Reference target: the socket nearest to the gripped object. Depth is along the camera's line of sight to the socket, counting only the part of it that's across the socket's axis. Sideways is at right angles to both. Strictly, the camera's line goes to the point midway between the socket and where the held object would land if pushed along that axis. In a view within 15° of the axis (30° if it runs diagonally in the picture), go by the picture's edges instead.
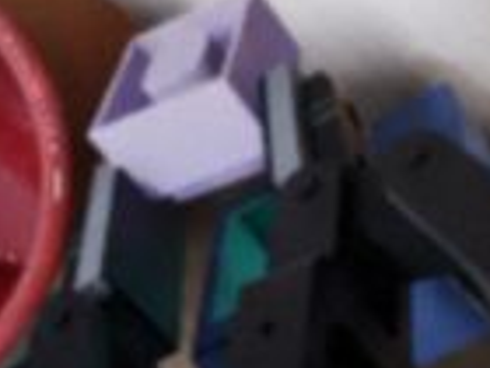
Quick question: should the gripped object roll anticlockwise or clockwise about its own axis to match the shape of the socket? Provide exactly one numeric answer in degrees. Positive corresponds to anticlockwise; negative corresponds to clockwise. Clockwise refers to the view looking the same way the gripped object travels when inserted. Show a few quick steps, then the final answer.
Across its leading end, its midline runs from [187, 160] to [293, 118]
Matched to the socket, that would run from [185, 169] to [294, 110]
So it's rolled about 12° clockwise
Final answer: 12
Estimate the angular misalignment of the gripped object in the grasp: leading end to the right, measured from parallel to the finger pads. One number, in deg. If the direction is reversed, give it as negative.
0
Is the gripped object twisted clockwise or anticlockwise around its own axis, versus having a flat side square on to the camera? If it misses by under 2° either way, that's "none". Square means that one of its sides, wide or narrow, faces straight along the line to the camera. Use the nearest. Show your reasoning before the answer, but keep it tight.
Across its leading end, its midline runs from [187, 160] to [293, 118]
Square to the camera, that would run from [187, 181] to [289, 99]
So it's rolled about 33° clockwise
Final answer: Clockwise
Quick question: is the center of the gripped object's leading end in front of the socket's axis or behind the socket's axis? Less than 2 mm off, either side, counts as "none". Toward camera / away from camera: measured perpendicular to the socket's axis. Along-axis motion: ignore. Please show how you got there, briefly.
Leading end at [239, 139], socket at [296, 224]
Gap along the axis ≈ 23.3 mm
Pushed straight in, it lands at [297, 223]
Its miss has a component of 0.1 px away from the viewer
Scale that way ≈ 2.17 px/mm
Offset = 0.1 / 2.17 = 0.0 mm
Final answer: none
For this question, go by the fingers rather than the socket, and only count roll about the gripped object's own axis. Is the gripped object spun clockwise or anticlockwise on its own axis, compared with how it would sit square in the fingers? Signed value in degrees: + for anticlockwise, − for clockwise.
-13
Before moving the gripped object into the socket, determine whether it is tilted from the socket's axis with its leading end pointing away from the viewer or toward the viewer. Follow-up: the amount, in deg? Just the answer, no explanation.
Away, 7°
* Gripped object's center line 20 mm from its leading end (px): [185, 70]
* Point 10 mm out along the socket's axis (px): [271, 188]
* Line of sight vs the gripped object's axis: 61°
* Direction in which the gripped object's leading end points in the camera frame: [0.50, 0.77, 0.40]
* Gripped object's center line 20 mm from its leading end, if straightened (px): [186, 64]
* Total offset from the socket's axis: 0.3 mm
